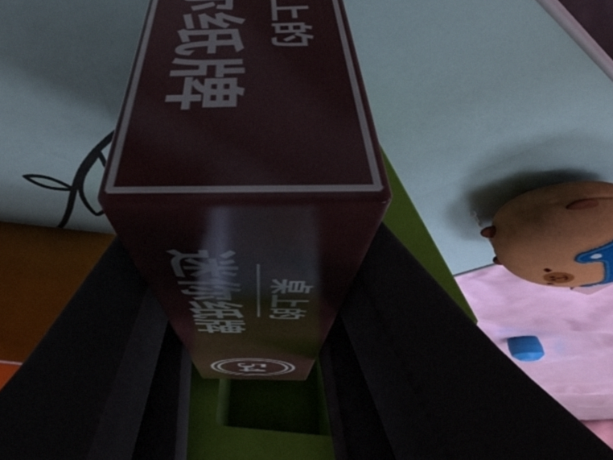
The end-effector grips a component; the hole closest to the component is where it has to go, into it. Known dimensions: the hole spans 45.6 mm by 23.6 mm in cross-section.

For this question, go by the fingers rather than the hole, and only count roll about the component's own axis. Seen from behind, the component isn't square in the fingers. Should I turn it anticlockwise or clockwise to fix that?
anticlockwise
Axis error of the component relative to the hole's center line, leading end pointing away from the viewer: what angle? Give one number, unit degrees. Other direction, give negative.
0
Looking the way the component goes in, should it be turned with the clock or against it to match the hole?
With it
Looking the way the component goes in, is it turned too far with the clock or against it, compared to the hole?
Against it
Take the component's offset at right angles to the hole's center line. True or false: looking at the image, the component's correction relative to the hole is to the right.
True
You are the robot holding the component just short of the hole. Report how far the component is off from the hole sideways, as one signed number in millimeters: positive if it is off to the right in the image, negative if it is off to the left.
-6.1 mm
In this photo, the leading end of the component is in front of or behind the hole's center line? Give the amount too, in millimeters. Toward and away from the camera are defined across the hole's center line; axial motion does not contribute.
Behind, 4.2 mm
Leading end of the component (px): [252, 269]
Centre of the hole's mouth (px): [279, 306]
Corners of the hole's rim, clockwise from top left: [234, 212], [327, 217], [342, 437], [215, 425]
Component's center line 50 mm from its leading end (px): [246, 99]
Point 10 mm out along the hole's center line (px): [281, 290]
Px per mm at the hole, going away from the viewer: 4.6
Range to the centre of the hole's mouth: 9.8 cm
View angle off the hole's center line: 18°
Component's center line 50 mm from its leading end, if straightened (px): [248, 100]
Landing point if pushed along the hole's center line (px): [253, 285]
